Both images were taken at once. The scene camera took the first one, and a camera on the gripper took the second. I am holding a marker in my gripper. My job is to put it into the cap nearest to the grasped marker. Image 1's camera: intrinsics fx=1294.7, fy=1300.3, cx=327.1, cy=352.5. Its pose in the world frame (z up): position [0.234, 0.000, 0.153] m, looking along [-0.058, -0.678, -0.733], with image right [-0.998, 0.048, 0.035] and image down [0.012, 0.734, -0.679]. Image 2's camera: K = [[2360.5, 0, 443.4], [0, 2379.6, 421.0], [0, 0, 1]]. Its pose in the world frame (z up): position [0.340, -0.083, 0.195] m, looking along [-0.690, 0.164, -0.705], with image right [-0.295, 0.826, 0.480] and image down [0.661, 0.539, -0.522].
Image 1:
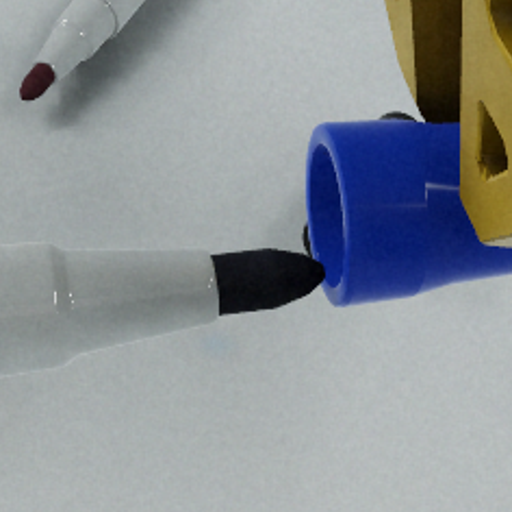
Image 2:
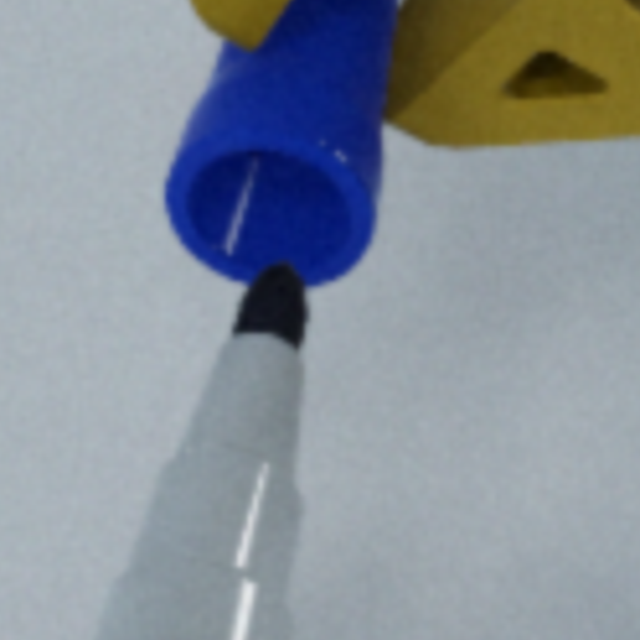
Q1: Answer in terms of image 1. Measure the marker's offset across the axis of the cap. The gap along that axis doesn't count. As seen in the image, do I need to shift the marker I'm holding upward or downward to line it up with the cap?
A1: upward
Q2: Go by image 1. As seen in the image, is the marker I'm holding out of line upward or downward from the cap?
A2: downward
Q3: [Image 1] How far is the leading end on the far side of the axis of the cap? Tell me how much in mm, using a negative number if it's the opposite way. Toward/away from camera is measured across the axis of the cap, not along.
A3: 0
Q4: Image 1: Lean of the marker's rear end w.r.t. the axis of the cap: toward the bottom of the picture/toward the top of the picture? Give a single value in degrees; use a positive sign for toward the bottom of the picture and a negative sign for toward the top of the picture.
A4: +0.7
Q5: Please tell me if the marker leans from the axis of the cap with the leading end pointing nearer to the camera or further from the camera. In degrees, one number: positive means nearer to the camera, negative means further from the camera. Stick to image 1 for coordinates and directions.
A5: +0.8
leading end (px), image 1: [324, 271]
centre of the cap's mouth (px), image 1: [324, 216]
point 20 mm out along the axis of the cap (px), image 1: [56, 243]
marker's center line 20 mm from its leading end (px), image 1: [56, 304]
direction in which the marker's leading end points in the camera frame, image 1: [0.97, -0.13, 0.20]
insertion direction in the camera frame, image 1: [0.97, -0.12, 0.21]
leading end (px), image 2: [284, 267]
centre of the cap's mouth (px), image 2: [268, 215]
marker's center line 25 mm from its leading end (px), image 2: [212, 563]
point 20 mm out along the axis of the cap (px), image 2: [213, 442]
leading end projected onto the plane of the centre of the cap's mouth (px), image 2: [285, 262]
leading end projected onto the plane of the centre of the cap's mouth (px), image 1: [330, 271]
